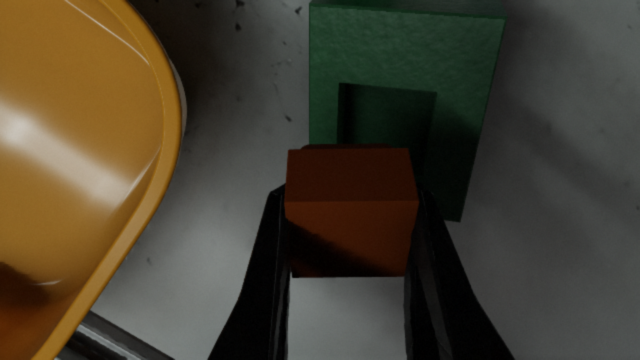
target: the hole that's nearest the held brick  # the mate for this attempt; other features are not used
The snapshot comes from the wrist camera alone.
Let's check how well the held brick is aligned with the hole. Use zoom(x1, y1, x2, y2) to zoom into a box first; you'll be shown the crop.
zoom(240, 10, 510, 280)
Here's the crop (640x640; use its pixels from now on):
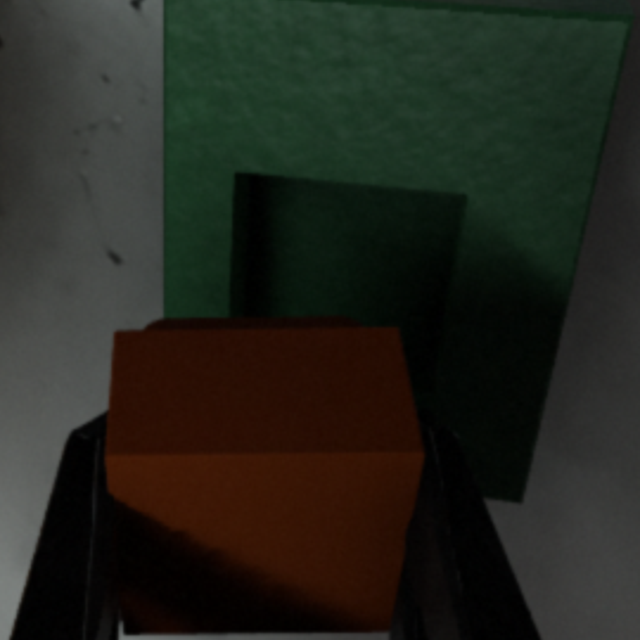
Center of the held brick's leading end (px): x=250, y=396
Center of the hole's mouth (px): x=338, y=287
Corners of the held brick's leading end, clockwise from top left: x=138, y=316, x=368, y=313, x=348, y=466, x=148, y=469
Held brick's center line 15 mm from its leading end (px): x=256, y=488
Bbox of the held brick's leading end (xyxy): [138, 313, 368, 469]
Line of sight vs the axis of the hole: 27°
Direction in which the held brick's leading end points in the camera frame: [0.00, -0.71, 0.71]
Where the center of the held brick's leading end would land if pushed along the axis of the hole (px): x=295, y=263
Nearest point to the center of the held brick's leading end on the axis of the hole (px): x=303, y=425

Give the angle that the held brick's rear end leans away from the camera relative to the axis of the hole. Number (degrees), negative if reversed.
9

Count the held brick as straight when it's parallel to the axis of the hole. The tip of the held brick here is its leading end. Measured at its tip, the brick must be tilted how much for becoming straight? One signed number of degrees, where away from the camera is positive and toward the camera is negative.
+9°

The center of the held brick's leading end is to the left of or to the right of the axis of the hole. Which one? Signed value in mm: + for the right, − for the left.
-7

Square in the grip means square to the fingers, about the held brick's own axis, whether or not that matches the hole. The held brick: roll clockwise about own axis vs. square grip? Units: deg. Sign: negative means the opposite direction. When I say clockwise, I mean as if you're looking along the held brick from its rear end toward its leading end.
0

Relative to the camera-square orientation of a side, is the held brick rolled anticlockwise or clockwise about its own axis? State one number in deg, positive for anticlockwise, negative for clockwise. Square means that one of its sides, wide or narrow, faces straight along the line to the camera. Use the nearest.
-4

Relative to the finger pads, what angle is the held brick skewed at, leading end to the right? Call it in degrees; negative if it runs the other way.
0

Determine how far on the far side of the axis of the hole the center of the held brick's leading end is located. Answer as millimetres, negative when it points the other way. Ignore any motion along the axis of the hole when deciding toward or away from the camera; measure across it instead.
-2

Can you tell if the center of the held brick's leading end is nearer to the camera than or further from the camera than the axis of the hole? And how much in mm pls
2 mm nearer

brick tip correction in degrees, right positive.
15
